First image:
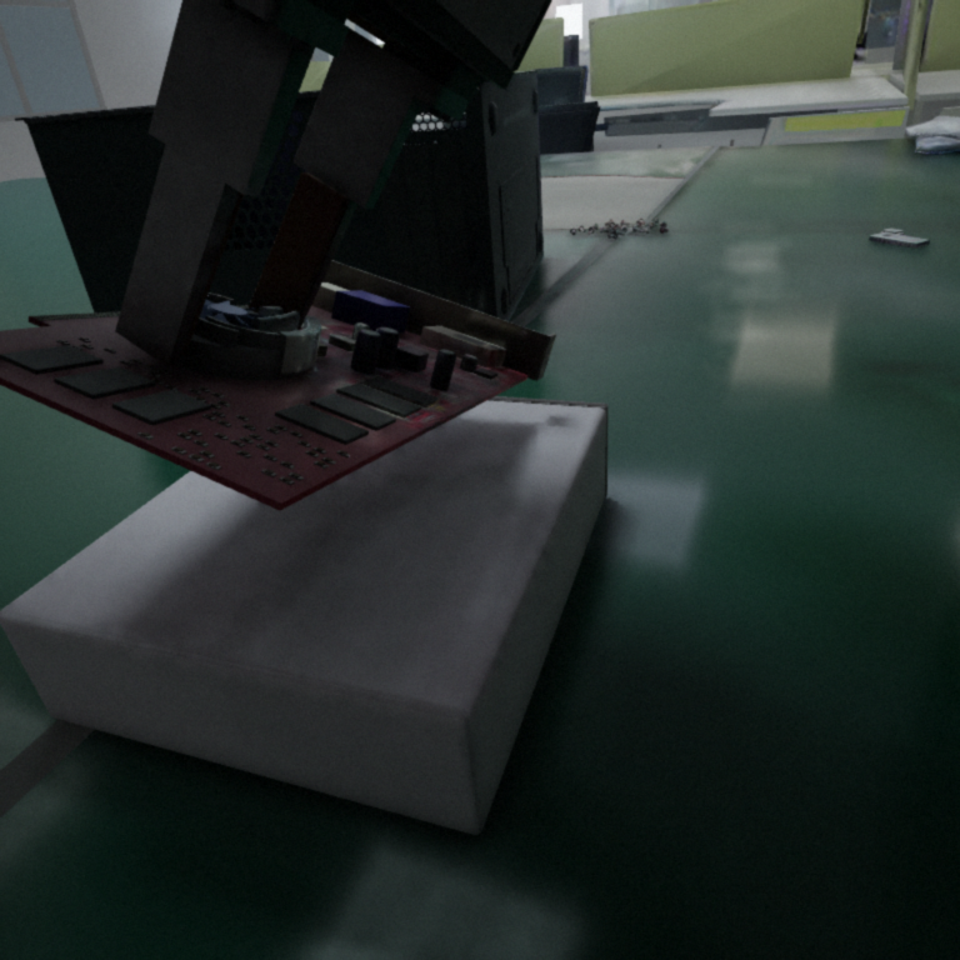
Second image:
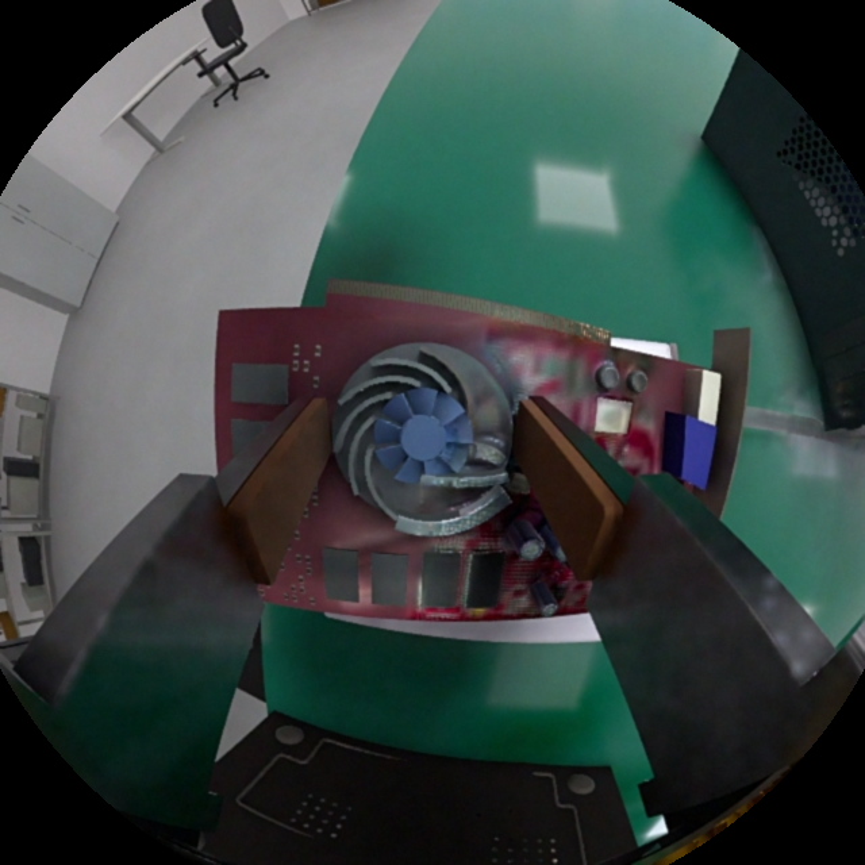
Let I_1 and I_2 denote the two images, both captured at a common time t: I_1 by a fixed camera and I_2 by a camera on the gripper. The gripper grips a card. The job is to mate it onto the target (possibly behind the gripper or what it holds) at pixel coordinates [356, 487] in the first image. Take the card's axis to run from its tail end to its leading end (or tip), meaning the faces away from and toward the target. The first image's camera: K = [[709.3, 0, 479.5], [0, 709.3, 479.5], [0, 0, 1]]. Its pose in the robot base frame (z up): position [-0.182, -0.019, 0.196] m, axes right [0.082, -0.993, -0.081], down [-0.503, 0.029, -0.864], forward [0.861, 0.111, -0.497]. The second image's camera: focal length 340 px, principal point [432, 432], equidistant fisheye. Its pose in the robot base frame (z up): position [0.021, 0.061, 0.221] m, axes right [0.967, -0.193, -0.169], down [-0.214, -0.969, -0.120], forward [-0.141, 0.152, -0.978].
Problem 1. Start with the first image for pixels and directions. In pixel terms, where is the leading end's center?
[307, 362]
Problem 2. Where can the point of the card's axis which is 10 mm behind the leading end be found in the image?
[312, 331]
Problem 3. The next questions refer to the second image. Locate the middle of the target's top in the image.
[511, 490]
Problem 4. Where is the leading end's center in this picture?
[497, 482]
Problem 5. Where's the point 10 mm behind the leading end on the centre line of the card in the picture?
[505, 494]
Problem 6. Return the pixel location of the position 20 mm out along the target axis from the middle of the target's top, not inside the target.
[514, 492]
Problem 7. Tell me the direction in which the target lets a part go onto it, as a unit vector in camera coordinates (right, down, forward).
[0.17, 0.12, 0.98]
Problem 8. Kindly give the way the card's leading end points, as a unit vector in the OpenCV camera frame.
[-0.04, -0.18, 0.98]
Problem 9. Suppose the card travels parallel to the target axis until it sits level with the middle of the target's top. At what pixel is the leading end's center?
[495, 479]
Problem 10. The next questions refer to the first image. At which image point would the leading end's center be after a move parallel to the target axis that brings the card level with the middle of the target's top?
[335, 496]
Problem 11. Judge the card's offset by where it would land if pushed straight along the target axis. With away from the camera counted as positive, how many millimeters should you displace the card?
3.4 mm
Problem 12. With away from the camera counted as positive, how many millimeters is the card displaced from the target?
-3.4 mm
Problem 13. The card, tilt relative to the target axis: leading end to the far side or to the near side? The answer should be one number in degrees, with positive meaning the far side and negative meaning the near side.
-1
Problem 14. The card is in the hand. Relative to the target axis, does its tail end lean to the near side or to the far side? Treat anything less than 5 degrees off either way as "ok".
ok
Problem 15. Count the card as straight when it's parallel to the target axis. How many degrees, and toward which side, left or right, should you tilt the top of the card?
21 degrees, left
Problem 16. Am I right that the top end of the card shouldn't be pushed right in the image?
Yes
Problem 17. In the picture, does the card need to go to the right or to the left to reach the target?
It needs to go to the right.
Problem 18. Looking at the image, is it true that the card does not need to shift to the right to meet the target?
No
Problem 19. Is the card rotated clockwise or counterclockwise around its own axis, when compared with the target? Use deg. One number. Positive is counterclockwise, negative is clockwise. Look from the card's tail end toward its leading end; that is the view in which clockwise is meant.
-1
